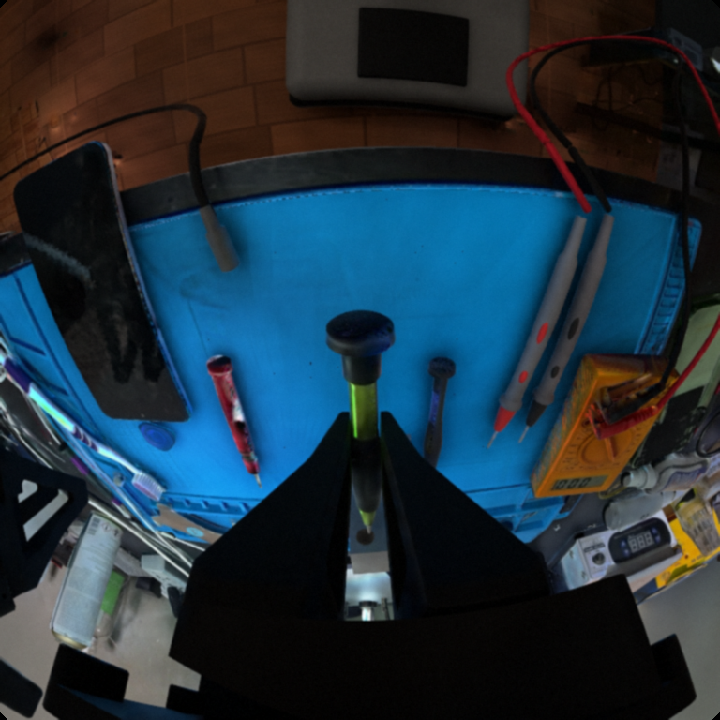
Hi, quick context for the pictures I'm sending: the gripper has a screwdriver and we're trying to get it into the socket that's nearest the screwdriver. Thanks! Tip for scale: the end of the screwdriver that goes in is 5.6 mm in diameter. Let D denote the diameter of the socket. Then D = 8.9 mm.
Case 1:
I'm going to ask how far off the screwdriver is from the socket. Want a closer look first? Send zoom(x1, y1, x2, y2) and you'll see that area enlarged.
zoom(310, 480, 410, 580)
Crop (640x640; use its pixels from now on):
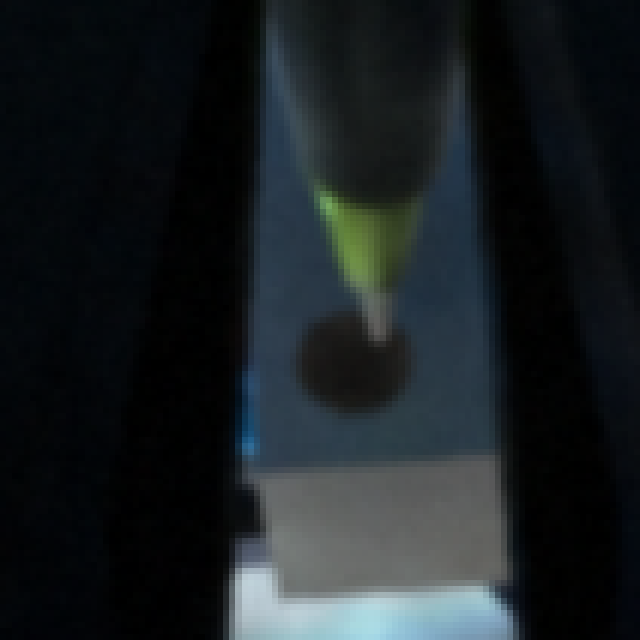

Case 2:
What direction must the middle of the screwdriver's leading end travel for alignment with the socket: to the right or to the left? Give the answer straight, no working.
left

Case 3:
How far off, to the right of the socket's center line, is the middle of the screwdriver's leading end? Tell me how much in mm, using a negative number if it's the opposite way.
2.1

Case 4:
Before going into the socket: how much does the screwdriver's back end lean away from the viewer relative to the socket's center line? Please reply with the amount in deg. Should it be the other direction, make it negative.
1

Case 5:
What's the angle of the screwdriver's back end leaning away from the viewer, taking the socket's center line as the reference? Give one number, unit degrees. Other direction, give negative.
1

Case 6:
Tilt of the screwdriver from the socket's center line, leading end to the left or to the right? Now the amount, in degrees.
0°

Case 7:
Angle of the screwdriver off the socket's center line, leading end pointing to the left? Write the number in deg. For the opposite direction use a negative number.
0

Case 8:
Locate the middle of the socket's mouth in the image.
(354, 361)

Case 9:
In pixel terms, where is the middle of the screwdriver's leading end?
(380, 336)

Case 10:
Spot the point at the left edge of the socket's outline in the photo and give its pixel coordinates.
(293, 364)

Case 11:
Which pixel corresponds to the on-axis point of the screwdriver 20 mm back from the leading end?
(374, 206)

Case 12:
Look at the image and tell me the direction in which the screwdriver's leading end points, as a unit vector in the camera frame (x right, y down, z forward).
[0.04, 0.82, 0.57]

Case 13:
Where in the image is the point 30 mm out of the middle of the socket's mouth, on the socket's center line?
(338, 168)

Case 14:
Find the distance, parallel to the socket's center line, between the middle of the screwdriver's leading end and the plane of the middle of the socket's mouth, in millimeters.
3.2 mm

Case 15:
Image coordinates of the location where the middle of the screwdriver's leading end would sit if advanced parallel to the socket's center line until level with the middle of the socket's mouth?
(381, 354)
